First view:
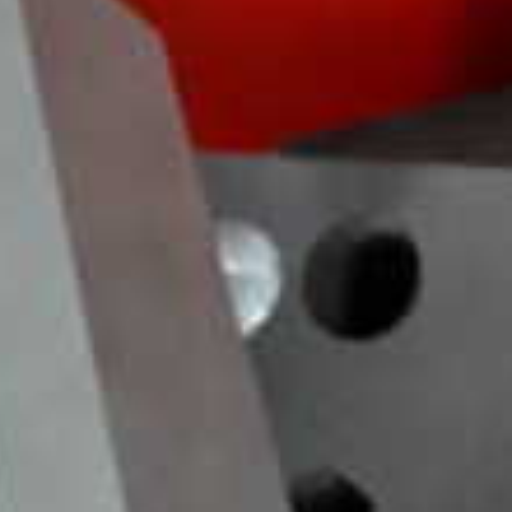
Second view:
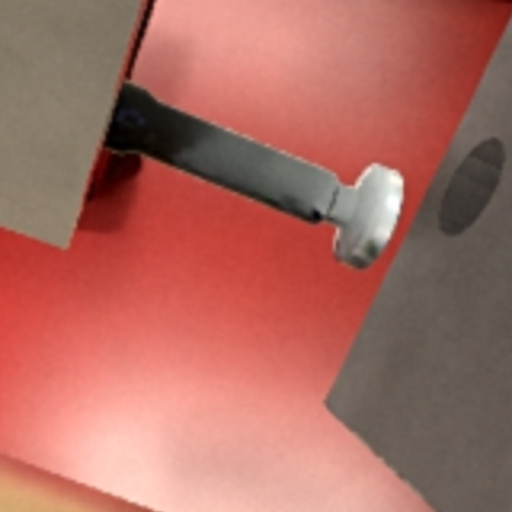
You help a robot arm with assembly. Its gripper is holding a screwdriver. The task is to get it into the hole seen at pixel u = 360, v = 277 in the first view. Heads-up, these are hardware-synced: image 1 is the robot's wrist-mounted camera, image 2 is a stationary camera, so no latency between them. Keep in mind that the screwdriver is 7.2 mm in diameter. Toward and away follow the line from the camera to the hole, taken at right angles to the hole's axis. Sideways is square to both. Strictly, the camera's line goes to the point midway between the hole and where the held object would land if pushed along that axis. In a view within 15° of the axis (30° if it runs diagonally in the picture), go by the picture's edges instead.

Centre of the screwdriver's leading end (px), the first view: (233, 285)
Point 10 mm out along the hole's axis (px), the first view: (283, 228)
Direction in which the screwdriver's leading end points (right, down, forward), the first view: [0.58, 0.45, 0.67]
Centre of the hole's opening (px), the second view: (470, 186)
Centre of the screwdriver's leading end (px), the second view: (383, 223)
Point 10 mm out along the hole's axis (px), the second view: (348, 123)
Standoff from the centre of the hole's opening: 5.5 mm
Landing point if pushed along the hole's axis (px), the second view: (452, 258)
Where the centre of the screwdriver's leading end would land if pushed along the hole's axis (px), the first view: (276, 309)
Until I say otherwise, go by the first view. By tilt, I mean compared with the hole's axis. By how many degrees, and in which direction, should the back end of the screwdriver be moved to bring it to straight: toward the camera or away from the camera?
6°, toward the camera
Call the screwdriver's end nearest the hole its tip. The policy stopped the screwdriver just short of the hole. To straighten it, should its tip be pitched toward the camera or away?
Its tip should be pitched away from the camera.
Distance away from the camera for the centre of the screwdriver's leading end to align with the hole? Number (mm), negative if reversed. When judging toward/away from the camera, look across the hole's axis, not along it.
-3.9
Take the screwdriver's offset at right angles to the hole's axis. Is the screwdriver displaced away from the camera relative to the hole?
Yes
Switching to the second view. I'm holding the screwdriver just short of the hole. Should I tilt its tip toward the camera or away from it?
Away from the camera.
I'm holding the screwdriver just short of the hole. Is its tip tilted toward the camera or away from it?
Toward the camera.
